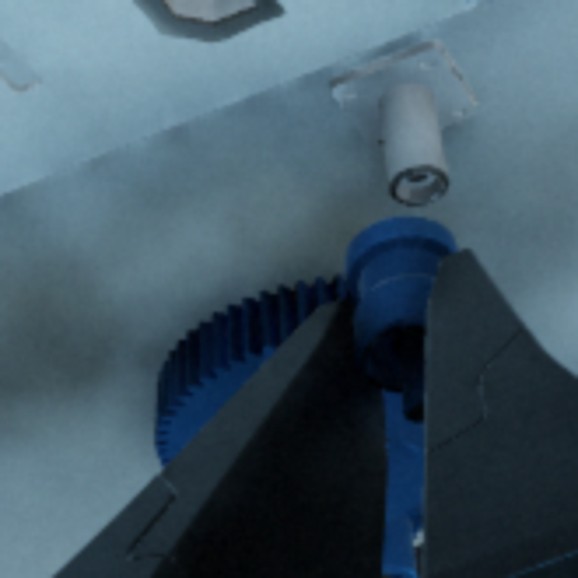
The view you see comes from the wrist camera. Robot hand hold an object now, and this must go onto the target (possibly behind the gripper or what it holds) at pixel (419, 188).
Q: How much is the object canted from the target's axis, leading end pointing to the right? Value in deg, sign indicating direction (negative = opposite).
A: 1
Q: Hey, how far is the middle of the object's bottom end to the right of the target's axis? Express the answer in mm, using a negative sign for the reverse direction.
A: -4
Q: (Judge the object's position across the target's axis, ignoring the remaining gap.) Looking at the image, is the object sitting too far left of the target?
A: Yes
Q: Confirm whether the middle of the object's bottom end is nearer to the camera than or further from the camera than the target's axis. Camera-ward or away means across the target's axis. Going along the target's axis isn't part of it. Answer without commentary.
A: Nearer
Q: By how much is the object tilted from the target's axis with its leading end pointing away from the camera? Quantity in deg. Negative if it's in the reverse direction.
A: 8
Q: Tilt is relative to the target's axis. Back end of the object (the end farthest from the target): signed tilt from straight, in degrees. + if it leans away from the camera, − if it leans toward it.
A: -8°
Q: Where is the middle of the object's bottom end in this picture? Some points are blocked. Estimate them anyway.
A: (401, 254)
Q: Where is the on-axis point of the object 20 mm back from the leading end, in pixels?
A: (418, 395)
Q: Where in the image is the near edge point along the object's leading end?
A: (394, 214)
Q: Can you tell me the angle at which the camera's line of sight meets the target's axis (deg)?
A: 55°
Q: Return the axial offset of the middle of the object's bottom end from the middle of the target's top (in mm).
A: 12 mm
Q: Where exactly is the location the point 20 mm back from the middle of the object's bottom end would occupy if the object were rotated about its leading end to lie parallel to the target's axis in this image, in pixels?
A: (422, 408)
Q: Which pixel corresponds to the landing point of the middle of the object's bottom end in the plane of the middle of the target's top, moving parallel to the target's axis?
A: (390, 176)
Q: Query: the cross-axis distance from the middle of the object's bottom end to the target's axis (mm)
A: 5 mm
